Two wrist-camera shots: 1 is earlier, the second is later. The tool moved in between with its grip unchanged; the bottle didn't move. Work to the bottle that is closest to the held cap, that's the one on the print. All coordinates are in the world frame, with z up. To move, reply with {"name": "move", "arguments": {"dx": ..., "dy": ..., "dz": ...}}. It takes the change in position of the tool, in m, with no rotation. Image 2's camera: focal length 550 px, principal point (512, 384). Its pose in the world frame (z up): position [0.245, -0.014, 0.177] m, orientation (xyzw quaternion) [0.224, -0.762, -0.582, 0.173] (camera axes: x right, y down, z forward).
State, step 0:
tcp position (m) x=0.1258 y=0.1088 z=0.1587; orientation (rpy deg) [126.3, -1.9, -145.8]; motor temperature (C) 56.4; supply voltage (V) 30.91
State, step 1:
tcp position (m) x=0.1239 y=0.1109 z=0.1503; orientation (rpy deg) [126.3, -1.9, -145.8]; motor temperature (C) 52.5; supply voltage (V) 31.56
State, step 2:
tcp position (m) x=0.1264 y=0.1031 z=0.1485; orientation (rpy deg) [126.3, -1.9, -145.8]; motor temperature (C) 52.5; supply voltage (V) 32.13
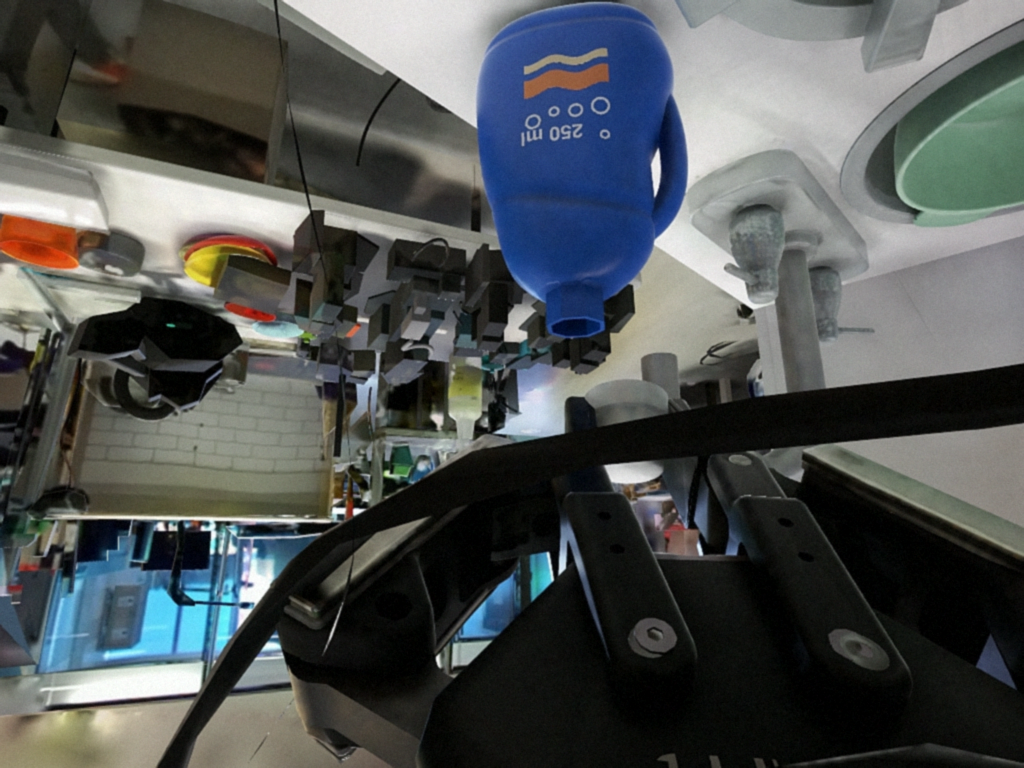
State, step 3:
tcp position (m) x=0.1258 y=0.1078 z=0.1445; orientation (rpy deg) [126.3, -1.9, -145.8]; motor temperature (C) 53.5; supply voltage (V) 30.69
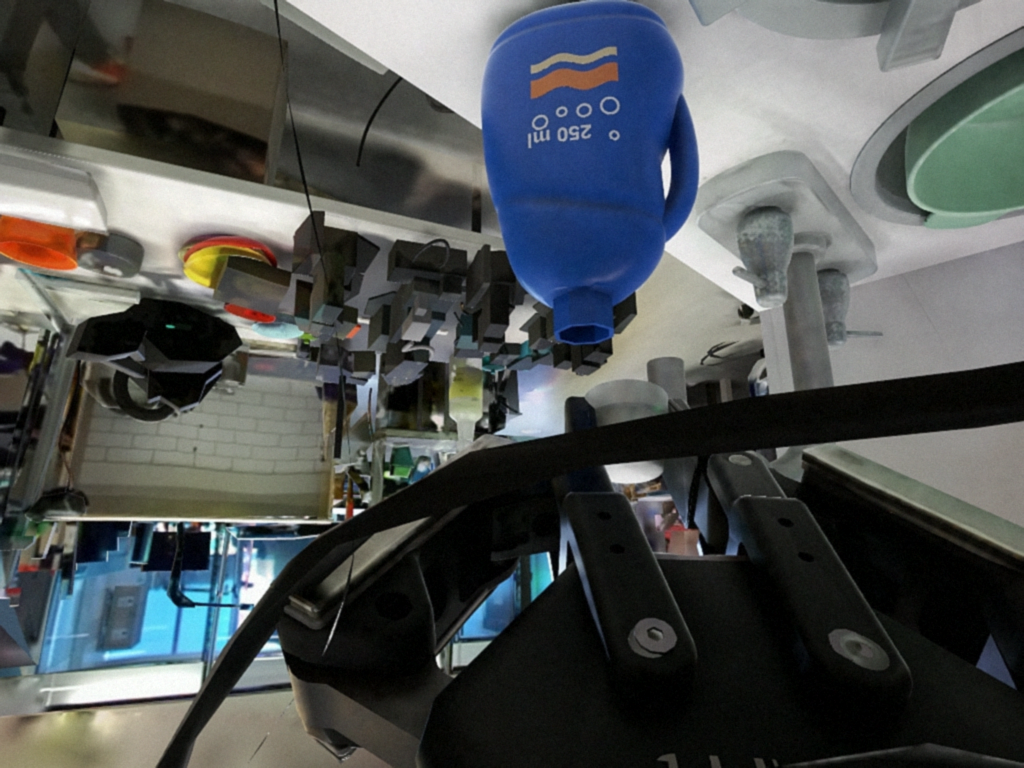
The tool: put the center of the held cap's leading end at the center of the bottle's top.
{"name": "move", "arguments": {"dx": 0.0069, "dy": 0.0097, "dz": -0.0224}}
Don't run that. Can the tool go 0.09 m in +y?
{"name": "move", "arguments": {"dx": 0.0000, "dy": 0.0900, "dz": 0.0000}}
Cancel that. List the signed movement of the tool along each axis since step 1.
x=0.0019 y=-0.0031 z=-0.0058
